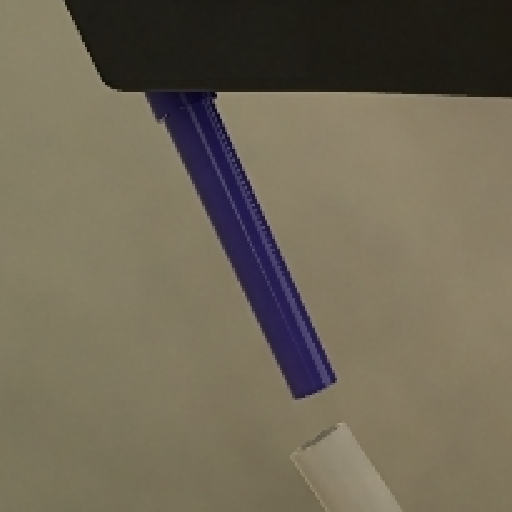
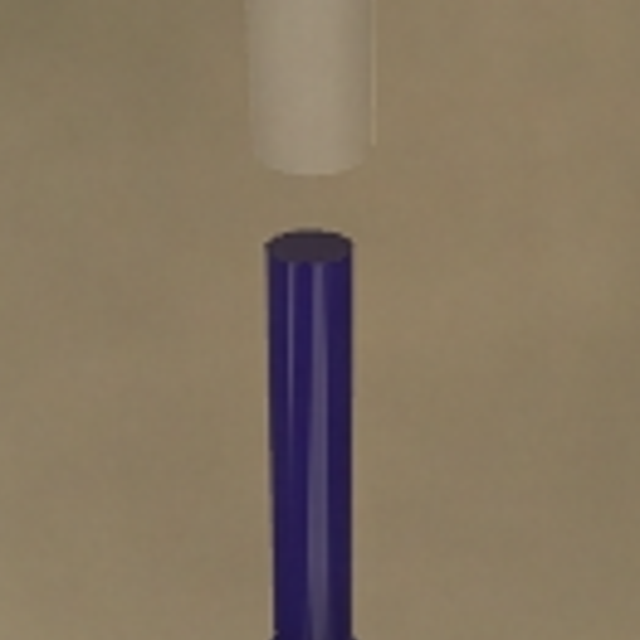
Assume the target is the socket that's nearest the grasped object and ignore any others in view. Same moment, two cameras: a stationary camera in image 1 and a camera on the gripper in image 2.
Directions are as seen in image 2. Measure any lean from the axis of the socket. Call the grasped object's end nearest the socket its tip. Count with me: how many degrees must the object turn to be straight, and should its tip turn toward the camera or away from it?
11 degrees, toward the camera.
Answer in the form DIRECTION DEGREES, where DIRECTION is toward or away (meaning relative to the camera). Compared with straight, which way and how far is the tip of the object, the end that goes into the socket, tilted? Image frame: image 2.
away 11
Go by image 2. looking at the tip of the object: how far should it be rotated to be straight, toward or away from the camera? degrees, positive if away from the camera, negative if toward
-11°
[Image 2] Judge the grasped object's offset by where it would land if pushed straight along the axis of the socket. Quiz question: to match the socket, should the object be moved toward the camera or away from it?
Away from it
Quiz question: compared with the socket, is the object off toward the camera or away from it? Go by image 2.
Toward it
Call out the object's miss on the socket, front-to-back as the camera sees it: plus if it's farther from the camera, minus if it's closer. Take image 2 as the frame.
-4 mm
